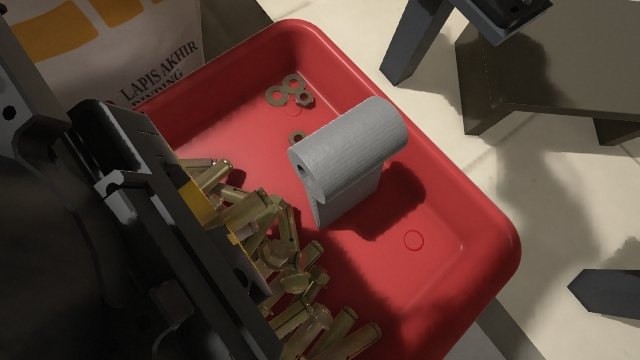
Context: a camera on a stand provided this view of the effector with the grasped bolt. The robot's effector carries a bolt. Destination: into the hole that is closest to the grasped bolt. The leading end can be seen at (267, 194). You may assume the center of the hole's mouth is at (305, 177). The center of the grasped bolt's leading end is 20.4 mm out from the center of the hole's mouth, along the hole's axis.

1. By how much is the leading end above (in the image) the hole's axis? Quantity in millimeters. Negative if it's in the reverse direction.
3.2
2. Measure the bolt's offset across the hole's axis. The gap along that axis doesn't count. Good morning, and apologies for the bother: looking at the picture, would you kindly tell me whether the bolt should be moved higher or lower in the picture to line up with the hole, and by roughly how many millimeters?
Lower, by 3.2 mm
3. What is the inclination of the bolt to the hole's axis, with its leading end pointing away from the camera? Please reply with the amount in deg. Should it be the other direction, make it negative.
-1
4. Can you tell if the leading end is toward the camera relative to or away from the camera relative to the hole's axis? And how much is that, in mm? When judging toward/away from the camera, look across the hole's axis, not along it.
Hard to tell from this view: somewhere between 2.0 mm toward and 9.0 mm away. I'd look again from closer, or from another side.
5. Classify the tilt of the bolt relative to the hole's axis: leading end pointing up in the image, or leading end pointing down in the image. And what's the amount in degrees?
up, 1°
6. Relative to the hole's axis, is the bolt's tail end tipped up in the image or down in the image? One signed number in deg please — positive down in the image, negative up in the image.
1
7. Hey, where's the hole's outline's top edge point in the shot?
(297, 164)
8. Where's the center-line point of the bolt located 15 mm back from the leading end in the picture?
(241, 212)
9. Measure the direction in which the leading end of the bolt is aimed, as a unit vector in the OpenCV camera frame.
[0.80, -0.57, 0.21]
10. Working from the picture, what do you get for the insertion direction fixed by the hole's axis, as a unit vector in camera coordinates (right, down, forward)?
[0.80, -0.55, 0.23]
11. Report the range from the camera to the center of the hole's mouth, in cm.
14.5 cm
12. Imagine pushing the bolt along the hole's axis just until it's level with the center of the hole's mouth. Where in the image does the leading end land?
(301, 172)
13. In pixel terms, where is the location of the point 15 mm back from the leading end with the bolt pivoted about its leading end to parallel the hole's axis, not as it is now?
(241, 212)
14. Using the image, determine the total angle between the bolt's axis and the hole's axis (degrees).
2°
